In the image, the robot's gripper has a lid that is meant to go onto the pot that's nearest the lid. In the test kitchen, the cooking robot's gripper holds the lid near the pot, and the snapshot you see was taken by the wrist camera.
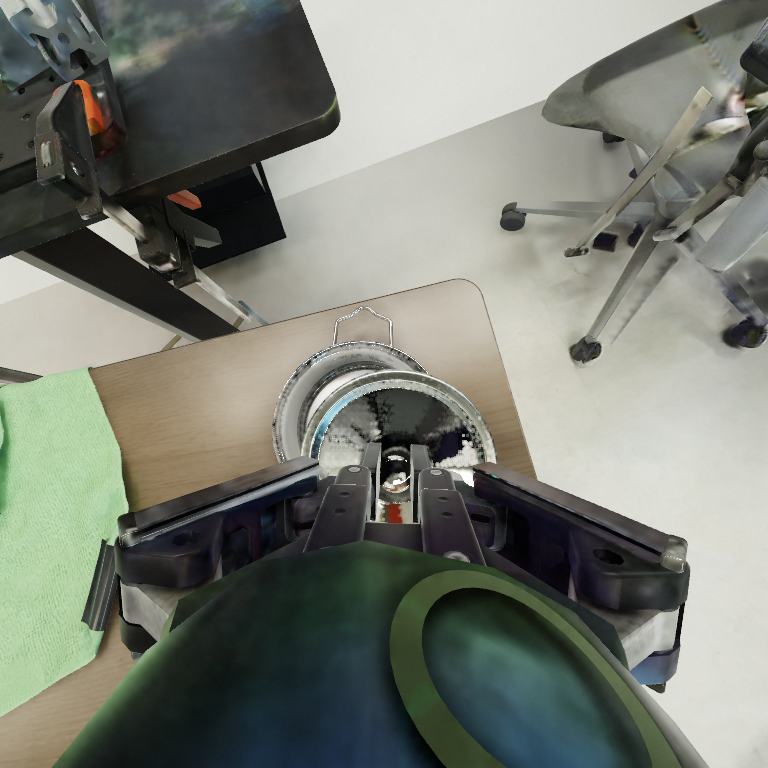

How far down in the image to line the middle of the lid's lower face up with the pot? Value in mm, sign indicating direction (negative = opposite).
-21
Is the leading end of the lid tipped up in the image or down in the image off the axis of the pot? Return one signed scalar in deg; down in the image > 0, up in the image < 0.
-16.1
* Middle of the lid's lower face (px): (396, 466)
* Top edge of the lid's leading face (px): (394, 383)
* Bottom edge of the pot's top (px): (356, 519)
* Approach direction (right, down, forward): [0.08, 0.17, 0.98]
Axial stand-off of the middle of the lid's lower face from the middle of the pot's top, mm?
Can't tell exactly when looking along the axis: roughly 1 to 22 mm. A look from the side would settle it.
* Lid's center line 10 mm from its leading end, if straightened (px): (395, 467)
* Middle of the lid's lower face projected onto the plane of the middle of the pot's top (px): (397, 464)
